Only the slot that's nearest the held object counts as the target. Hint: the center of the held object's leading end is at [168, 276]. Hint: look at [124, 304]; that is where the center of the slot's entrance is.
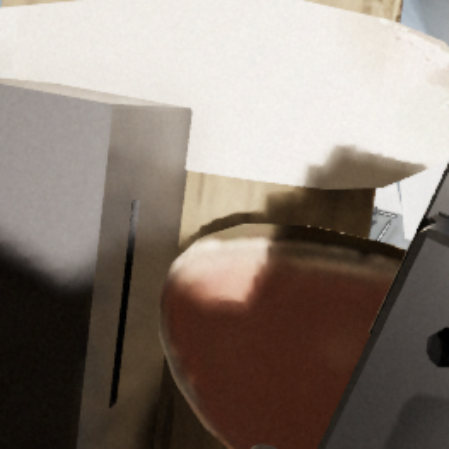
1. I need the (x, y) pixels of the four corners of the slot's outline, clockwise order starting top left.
[132, 199], [140, 197], [116, 402], [108, 409]
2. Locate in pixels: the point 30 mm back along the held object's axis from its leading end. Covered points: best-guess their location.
[301, 354]
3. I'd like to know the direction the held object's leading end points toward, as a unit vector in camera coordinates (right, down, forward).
[-0.87, -0.49, 0.13]
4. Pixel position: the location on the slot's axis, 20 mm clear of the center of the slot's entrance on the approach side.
[214, 320]
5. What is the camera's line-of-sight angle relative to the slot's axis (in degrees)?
72.8 degrees
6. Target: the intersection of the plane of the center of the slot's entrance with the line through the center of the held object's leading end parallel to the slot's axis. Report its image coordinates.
[90, 262]
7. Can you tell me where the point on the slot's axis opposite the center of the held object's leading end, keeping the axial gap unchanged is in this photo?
[192, 316]
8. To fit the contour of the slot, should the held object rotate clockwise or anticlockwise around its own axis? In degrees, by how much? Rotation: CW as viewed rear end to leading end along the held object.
Anticlockwise, 0.6 degrees
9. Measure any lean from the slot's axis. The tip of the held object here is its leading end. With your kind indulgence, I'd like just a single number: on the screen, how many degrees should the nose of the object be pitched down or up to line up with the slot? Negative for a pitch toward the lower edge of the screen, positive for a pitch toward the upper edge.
-19.6°
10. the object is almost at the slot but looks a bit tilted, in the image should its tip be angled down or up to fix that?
its tip should be angled down.
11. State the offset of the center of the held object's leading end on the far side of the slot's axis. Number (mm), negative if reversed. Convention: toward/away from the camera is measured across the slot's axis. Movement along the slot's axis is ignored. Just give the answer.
-25.3
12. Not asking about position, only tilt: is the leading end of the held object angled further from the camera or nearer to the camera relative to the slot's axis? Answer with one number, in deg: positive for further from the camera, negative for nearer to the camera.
+8.3
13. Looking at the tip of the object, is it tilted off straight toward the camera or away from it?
Away
